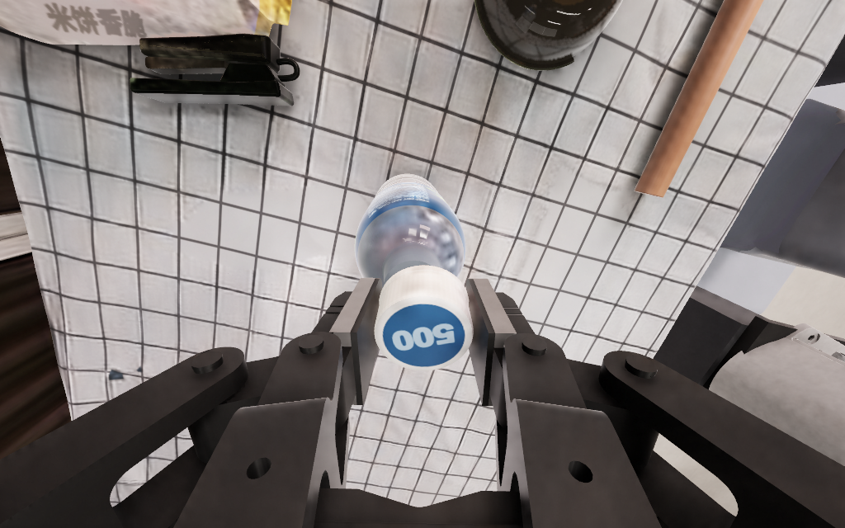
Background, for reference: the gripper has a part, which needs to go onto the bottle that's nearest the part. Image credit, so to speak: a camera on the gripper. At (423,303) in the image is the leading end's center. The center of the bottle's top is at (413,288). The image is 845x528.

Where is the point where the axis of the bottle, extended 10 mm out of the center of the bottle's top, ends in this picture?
(414,300)
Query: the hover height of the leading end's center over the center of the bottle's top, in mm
18.4 mm
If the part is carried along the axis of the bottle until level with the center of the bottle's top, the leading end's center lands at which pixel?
(421,282)
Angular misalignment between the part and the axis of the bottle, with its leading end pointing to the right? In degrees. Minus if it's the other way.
4
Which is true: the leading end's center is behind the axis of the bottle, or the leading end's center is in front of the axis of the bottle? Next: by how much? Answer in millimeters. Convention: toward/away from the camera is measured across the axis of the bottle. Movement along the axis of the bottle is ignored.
In front, 2.7 mm
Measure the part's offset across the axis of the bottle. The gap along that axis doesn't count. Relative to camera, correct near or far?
Far
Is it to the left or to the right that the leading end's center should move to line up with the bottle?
Left
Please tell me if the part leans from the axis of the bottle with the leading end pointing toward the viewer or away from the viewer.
Toward
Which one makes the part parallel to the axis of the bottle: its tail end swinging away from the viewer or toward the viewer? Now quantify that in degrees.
Toward, 7°
